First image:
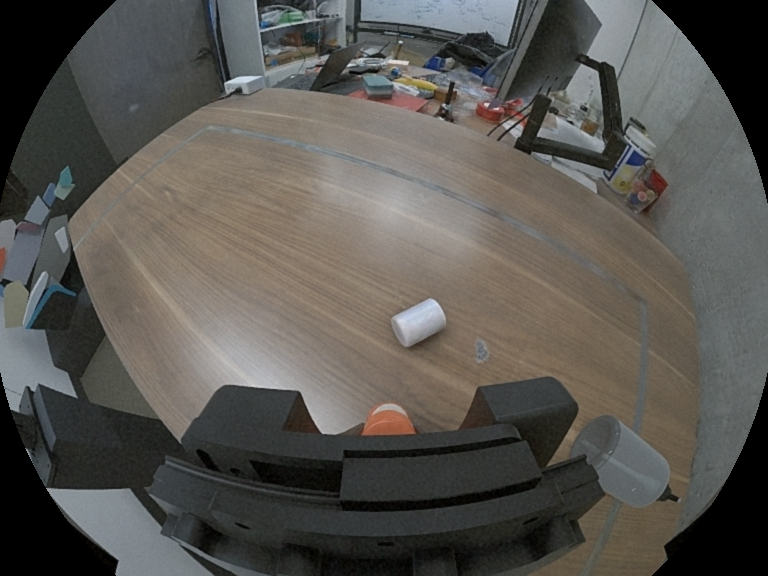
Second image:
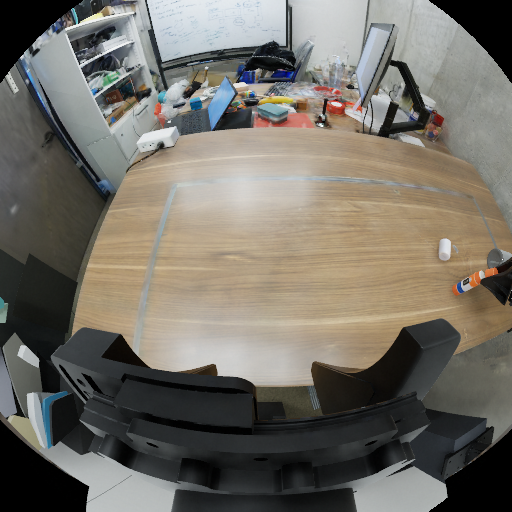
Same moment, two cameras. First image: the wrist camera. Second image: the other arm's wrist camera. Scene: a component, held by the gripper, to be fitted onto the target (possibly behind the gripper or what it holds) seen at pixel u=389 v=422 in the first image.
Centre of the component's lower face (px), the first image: (388, 433)
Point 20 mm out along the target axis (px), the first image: (392, 421)
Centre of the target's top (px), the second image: (482, 275)
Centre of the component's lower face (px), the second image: (487, 276)
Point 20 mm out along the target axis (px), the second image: (488, 271)
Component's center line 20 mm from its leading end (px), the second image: (494, 274)
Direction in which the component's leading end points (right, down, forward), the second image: [0.01, 0.23, 0.97]

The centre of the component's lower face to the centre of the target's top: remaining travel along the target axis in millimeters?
Unclear at this size: about 9 to 27 mm. A closer look would help.
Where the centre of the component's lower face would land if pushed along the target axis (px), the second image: (483, 278)
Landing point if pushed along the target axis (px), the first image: (387, 433)

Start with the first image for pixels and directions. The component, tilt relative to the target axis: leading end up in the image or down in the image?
Up

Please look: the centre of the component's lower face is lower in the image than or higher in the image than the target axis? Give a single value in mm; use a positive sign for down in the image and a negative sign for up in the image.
6.7

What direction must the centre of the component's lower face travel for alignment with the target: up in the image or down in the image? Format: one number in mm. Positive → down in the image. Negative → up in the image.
-6.7

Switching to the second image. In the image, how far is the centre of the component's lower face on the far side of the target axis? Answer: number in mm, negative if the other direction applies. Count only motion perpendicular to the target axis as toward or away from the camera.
0.9
